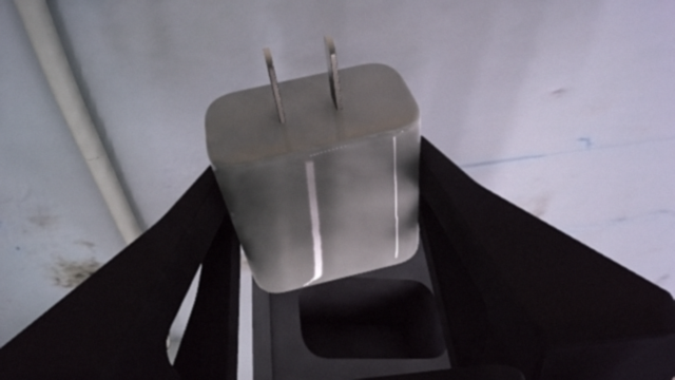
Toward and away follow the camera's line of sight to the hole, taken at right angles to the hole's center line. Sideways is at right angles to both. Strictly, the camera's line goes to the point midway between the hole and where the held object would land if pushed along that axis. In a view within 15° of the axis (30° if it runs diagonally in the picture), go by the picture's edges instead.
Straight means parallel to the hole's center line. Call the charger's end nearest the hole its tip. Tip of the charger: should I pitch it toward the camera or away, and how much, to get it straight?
Toward, 9°

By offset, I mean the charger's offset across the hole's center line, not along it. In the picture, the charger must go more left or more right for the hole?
More right

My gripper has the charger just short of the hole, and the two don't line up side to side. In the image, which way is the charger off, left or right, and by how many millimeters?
Left, 20.8 mm

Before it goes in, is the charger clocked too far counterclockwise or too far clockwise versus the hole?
counterclockwise

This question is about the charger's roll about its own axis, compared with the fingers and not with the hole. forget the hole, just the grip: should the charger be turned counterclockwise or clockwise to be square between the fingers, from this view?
clockwise

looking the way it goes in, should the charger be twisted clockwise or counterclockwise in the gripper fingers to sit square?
clockwise

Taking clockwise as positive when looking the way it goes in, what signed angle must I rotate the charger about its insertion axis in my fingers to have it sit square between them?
9°

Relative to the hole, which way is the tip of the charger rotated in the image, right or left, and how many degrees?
Right, 18 degrees

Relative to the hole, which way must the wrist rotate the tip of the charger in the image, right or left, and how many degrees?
Left, 18 degrees

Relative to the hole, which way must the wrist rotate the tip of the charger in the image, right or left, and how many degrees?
Left, 18 degrees
